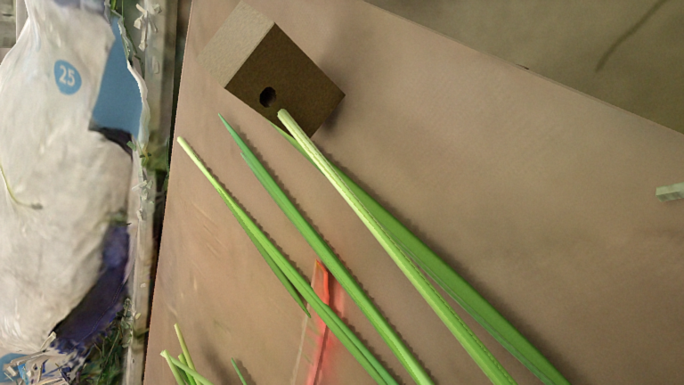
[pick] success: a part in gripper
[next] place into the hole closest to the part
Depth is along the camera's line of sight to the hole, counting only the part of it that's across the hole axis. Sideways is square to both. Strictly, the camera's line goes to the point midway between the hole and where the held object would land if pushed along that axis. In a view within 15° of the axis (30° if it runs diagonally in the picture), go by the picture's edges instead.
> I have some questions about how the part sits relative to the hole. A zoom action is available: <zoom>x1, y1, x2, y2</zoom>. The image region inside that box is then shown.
<zoom>240, 70, 350, 180</zoom>
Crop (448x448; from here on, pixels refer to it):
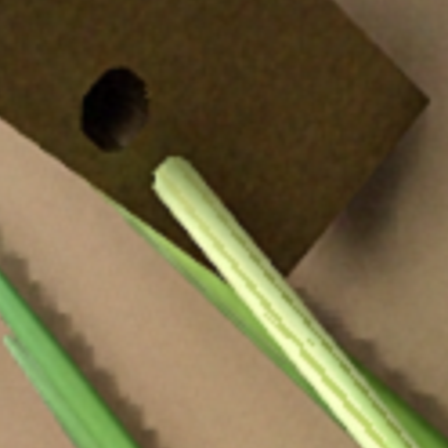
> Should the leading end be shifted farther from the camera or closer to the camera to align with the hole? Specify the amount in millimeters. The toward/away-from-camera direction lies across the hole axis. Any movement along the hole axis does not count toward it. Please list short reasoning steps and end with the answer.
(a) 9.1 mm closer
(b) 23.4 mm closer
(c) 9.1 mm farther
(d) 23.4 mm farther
Leading end at x=168, y=173, hole at x=115, y=110
Gap along the axis ≈ 1.0 mm
Pushed straight in, it lands at x=164, y=168
Its miss has a component of 74.8 px farther from the camera
Scale that way ≈ 8.21 px/mm
Offset = 74.8 / 8.21 = 9.1 mm
=> a
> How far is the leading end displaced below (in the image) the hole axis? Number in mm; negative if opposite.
1.0
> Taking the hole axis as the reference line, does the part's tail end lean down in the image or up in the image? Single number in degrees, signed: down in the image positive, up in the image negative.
5
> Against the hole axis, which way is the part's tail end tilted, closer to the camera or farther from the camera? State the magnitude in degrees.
3 deg closer
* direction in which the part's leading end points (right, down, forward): [-0.49, -0.60, 0.63]
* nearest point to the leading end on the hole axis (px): x=120, y=114
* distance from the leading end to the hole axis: 9.2 mm
